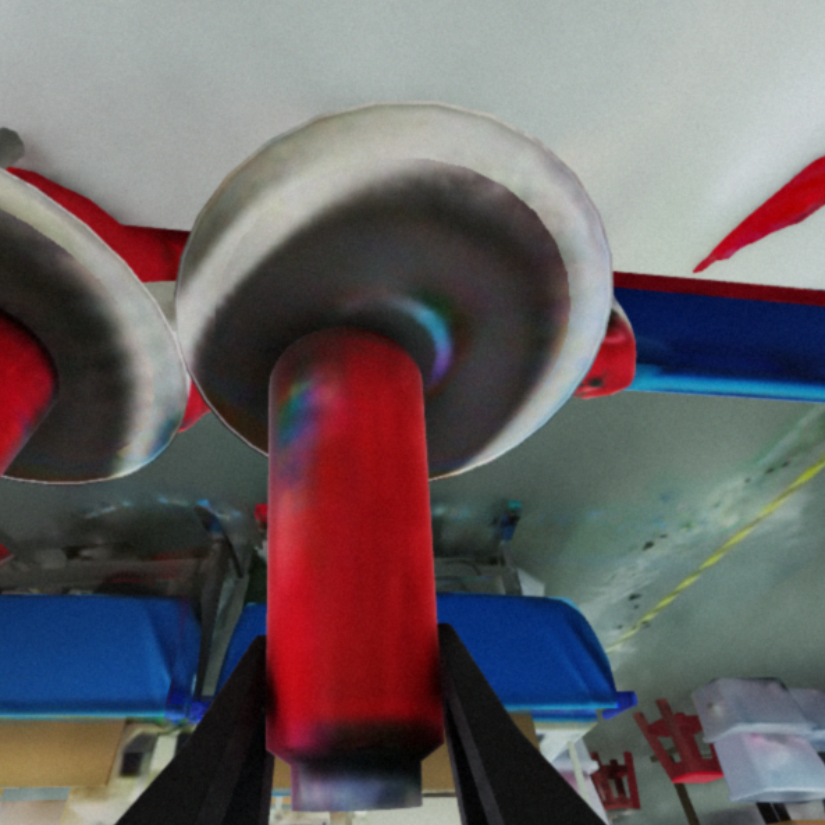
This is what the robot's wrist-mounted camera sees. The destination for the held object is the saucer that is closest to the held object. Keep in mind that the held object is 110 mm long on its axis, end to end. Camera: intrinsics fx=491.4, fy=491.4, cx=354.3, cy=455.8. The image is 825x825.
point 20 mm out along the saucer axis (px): (394, 391)
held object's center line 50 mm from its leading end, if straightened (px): (345, 506)
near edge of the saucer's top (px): (388, 98)
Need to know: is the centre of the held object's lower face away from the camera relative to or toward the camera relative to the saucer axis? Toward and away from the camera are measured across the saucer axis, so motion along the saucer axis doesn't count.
away
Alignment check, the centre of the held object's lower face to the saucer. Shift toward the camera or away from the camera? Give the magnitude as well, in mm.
toward, 5 mm
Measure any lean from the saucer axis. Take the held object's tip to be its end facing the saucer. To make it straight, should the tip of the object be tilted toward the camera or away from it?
The tip should be tilted 10° away from the camera.
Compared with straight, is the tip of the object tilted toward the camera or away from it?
The tip is tilted 10° toward the camera.
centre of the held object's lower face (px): (345, 380)
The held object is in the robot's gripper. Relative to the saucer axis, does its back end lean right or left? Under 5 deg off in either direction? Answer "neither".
neither
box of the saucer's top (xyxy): [176, 98, 611, 485]
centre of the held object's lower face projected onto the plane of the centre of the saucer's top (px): (345, 367)
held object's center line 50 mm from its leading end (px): (349, 524)
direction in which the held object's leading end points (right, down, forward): [-0.03, -0.83, 0.55]
